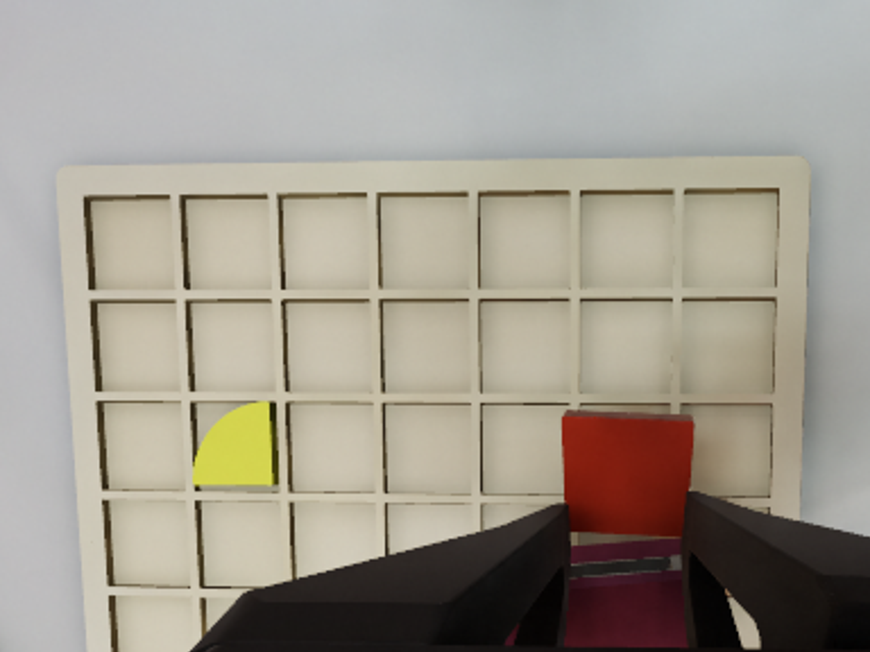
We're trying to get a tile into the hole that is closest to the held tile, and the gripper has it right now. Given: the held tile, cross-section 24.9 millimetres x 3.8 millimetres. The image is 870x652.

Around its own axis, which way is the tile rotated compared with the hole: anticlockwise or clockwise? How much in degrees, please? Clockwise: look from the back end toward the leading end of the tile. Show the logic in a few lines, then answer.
Across its leading end, its midline runs from (567, 527) to (686, 533)
Matched to the hole, that would run from (566, 532) to (685, 528)
So it's rolled about 9° clockwise
So: clockwise, 9°
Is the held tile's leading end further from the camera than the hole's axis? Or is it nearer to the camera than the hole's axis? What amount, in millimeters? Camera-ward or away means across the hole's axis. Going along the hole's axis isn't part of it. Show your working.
Leading end at (626, 530), hole at (612, 567)
Gap along the axis ≈ 9.4 mm
Pushed straight in, it lands at (628, 567)
Its miss has a component of 0.9 px nearer to the camera
Scale that way ≈ 2.56 px/mm
Offset = 0.9 / 2.56 = 0.4 mm
So: nearer, 0.4 mm
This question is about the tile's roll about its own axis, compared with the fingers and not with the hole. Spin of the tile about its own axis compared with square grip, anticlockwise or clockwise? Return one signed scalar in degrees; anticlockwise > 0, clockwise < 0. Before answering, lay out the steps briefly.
Across its leading end, its midline runs from (567, 527) to (686, 533)
Square in the fingers, that would run from (566, 529) to (685, 531)
So it's rolled about 4° clockwise
So: -4
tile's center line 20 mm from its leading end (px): (627, 439)
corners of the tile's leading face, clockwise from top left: (568, 523), (685, 528), (686, 537), (565, 532)
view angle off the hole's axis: 56°
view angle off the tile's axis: 60°
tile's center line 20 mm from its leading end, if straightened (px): (622, 440)
